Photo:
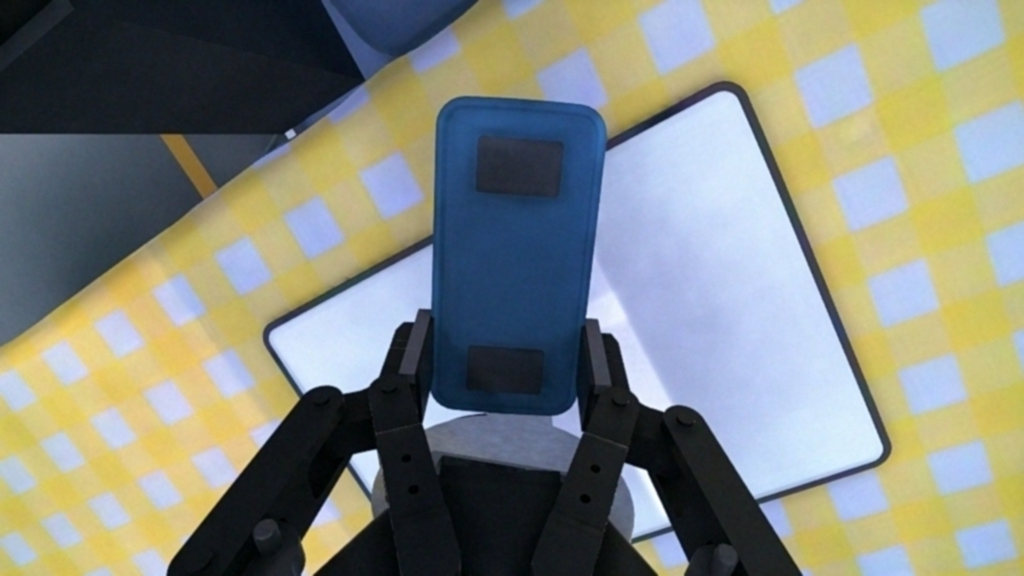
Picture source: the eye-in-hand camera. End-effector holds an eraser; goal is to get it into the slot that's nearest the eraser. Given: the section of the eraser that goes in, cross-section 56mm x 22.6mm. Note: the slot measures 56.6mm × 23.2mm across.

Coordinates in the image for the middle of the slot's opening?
(504, 484)

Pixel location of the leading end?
(502, 400)

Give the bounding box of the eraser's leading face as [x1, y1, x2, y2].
[442, 384, 560, 419]

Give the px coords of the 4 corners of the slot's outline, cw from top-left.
(440, 454), (578, 477), (577, 519), (423, 492)

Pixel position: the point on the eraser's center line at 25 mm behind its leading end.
(506, 342)

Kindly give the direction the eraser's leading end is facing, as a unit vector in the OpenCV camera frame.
[-0.07, 0.96, 0.28]

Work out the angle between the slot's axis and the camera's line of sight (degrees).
51

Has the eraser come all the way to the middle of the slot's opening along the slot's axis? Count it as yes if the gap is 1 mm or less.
No

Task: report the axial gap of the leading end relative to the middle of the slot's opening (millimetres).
25

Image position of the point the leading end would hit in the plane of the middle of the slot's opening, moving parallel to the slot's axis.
(497, 454)

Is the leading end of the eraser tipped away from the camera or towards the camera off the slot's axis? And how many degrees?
1° towards

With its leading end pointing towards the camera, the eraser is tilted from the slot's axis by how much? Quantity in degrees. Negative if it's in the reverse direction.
1

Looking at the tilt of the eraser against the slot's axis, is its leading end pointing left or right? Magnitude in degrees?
1° right

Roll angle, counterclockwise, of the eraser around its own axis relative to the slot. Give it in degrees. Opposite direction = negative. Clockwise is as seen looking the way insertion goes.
8

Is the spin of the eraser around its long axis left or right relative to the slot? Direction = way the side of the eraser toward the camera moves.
Right

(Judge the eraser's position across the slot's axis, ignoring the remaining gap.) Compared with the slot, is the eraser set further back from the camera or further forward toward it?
Further back

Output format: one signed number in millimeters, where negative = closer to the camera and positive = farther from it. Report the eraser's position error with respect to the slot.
18
